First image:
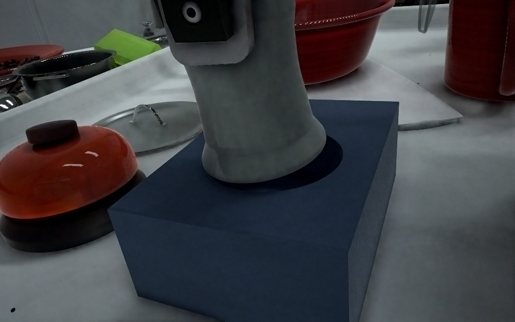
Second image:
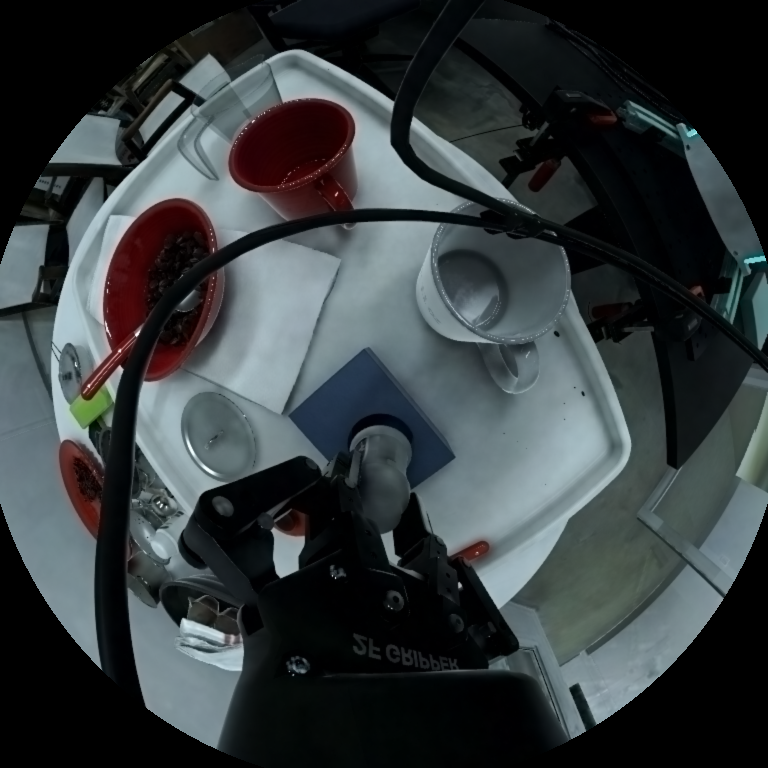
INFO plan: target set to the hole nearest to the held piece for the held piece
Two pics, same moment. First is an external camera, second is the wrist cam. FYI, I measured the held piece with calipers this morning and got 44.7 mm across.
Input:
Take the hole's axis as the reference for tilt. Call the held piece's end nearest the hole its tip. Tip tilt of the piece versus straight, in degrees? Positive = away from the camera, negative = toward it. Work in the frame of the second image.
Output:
-6°
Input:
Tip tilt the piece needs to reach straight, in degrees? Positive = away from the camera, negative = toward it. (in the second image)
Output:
+6°
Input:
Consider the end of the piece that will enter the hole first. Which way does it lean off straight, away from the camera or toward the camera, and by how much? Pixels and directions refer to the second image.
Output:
Toward the camera, 6°
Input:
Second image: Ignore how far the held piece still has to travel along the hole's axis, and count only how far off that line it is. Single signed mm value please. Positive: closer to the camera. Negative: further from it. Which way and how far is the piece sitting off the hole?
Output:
-3.6
